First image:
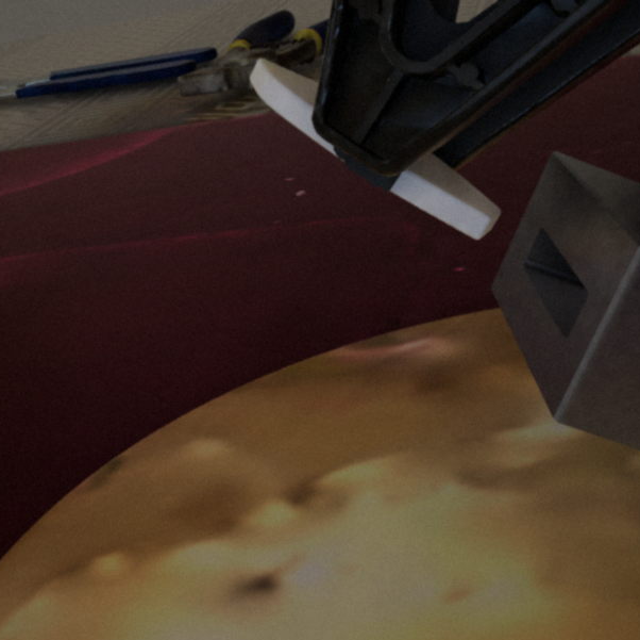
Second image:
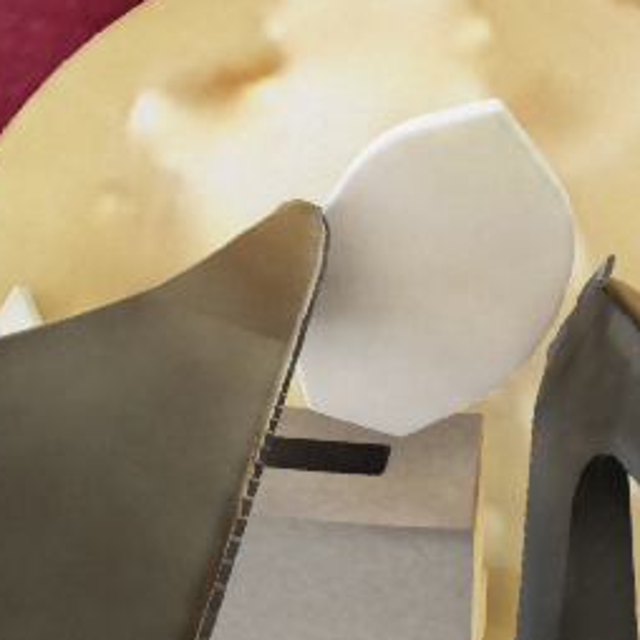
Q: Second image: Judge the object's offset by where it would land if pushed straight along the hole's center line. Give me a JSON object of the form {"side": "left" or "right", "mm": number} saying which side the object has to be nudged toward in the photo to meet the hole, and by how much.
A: {"side": "left", "mm": 9.9}
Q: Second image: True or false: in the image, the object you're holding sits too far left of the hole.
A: False
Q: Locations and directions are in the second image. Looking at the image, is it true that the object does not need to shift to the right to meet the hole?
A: Yes
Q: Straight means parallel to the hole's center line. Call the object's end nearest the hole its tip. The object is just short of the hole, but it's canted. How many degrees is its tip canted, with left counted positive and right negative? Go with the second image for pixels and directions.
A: +22°
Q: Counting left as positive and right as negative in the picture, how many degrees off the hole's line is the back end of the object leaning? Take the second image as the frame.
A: -22°
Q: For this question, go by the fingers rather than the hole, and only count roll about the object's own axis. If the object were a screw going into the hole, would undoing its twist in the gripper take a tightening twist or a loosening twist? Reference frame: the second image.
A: It would take a loosening twist of 5 degrees.
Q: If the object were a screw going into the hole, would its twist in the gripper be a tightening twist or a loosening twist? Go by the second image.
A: It would be a tightening twist of 5 degrees.
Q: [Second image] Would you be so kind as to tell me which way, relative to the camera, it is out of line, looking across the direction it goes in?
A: Toward the camera
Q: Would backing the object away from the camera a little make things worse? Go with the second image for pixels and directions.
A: No
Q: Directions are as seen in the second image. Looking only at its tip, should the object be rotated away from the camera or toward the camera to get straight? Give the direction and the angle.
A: Toward the camera, 17°
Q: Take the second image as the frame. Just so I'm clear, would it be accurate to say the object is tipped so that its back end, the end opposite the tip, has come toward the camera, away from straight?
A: Yes
